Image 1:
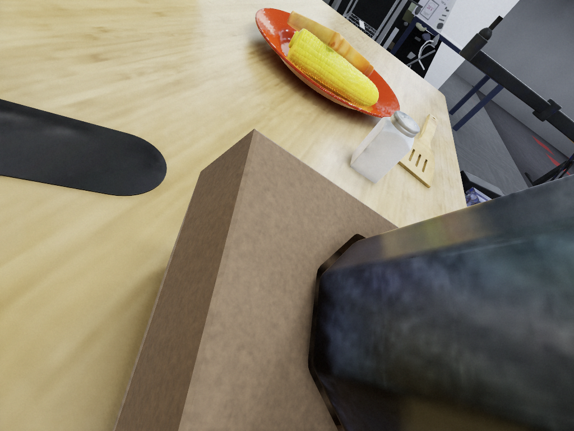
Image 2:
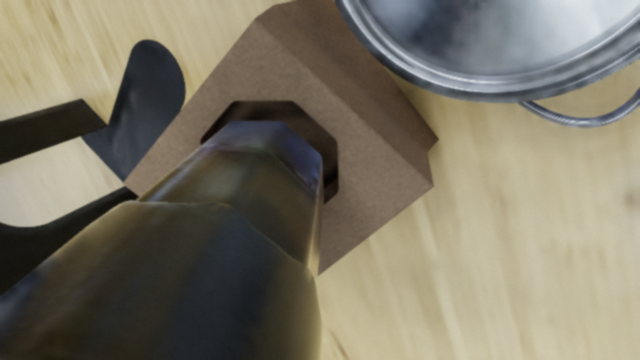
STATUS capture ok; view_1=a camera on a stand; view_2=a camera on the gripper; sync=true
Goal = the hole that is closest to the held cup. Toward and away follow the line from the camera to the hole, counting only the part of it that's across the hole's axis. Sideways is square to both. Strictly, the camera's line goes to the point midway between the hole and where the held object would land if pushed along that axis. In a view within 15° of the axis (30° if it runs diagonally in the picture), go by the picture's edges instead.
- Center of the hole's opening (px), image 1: (376, 331)
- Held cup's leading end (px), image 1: (371, 332)
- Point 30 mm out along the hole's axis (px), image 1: (489, 340)
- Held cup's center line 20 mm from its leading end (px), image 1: (443, 337)
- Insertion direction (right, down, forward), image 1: [-0.66, 0.23, 0.72]
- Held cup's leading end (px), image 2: (263, 176)
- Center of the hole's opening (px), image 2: (270, 166)
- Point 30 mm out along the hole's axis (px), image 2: (252, 203)
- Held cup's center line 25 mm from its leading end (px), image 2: (248, 206)
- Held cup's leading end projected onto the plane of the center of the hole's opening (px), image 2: (264, 174)
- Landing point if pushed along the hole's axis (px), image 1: (367, 332)
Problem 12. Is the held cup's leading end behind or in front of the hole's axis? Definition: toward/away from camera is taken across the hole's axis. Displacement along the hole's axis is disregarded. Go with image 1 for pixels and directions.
In front
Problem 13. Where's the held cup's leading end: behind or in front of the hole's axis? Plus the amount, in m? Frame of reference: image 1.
0.0049 m in front
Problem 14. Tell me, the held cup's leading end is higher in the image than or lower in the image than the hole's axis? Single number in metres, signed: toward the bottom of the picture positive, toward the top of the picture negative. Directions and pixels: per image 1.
0.0005
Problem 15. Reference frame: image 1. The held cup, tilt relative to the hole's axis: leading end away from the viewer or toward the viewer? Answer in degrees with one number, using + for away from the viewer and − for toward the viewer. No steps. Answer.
-1
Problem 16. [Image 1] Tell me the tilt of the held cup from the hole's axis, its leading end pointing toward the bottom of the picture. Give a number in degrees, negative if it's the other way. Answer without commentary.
1
